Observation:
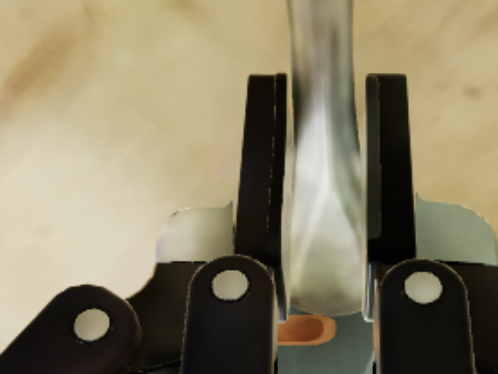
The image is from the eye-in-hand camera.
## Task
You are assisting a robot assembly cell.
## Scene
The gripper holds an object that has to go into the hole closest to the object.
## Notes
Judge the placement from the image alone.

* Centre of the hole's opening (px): x=267, y=329
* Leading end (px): x=333, y=310
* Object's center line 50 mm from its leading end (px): x=328, y=197
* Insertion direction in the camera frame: [0.09, 0.72, 0.69]
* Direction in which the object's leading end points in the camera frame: [0.11, 0.53, 0.84]
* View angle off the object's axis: 26.8°
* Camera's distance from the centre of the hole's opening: 23.0 cm
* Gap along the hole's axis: 8.8 mm
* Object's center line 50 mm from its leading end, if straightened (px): x=327, y=153
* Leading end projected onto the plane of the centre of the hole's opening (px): x=334, y=333
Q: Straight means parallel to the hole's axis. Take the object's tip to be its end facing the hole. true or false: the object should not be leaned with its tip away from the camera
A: true
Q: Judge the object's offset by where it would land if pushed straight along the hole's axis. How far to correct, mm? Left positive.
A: 16.8 mm
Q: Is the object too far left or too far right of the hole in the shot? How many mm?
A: Right, 16.8 mm
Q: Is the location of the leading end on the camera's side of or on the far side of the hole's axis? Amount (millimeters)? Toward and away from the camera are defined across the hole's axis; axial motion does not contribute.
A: Camera's side, 2.7 mm
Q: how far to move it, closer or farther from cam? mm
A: farther, 2.7 mm
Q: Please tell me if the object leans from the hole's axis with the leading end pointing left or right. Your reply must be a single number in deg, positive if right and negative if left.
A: 1.1
